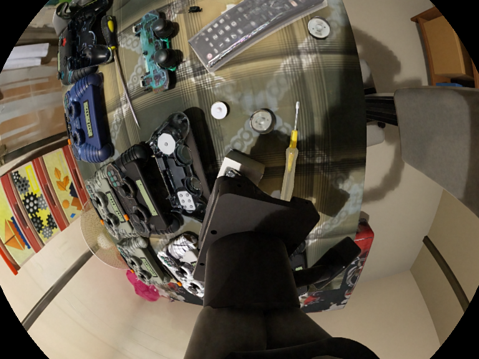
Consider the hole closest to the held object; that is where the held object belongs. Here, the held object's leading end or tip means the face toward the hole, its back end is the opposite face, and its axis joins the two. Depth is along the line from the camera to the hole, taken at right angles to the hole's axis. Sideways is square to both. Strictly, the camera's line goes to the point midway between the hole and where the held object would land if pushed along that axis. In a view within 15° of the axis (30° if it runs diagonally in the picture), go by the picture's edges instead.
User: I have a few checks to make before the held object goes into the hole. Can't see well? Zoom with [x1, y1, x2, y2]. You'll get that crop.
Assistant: [190, 130, 290, 230]
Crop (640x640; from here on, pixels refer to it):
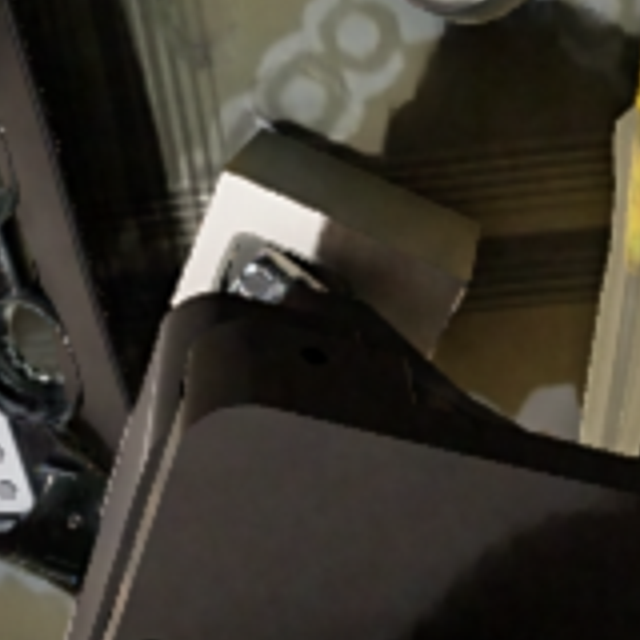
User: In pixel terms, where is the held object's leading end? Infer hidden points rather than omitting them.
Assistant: [290, 294]
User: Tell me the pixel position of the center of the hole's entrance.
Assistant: [281, 290]
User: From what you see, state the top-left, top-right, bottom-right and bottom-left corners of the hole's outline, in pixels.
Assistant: [240, 230], [352, 281], [321, 348], [213, 298]
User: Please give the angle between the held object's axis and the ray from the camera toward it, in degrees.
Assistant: 26
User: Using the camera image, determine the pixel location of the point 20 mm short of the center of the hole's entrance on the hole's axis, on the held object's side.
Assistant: [255, 335]
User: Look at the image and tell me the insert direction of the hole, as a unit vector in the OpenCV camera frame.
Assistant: [0.19, -0.40, 0.90]
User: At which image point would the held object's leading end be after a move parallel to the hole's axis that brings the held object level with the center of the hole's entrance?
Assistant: [290, 293]
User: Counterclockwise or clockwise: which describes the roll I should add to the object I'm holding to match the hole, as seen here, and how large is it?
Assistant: Counterclockwise, 14°.
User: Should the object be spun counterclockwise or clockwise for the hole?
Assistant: Counterclockwise
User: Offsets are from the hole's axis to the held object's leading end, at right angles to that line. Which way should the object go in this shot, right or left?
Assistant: It should go left.
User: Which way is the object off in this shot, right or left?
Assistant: It's off to the right.
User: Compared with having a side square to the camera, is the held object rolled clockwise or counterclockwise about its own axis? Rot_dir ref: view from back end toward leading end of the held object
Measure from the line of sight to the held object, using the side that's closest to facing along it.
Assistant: clockwise
